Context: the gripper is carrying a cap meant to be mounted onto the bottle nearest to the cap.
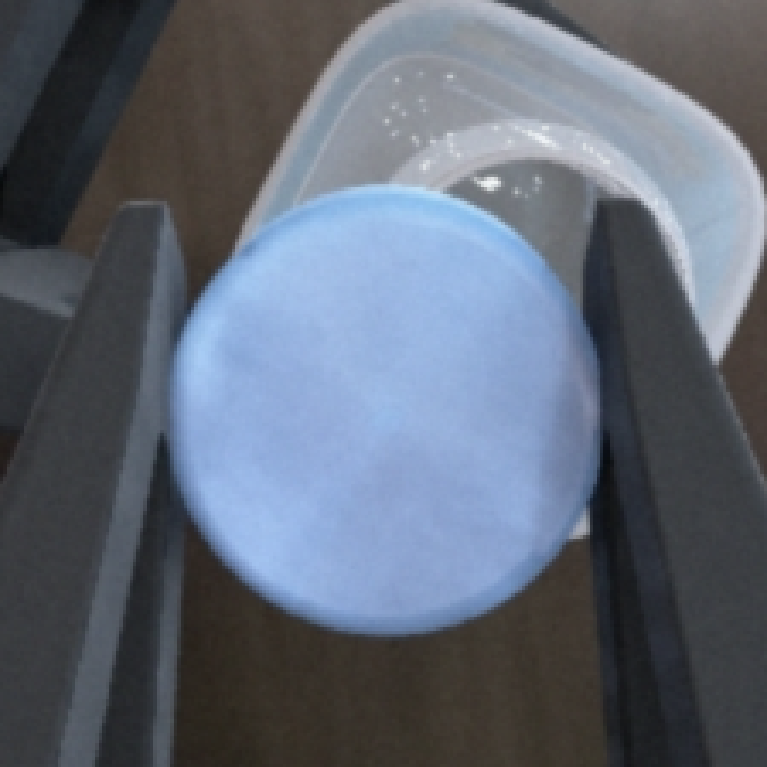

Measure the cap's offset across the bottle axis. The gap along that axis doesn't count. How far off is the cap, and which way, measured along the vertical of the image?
4.3 mm toward the bottom
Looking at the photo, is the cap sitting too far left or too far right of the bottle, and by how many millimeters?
Too far left, 12.9 mm
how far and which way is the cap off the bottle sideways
12.9 mm left
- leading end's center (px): (386, 383)
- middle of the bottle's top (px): (538, 309)
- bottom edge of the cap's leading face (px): (386, 582)
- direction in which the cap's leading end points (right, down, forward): [0.03, 0.02, 1.00]
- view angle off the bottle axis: 8°
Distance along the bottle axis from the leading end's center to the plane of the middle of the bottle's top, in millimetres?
Unclear when looking along the axis: roughly 2 to 18 mm. A look from the side would help.
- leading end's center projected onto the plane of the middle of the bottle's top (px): (385, 361)
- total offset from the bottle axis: 13.6 mm
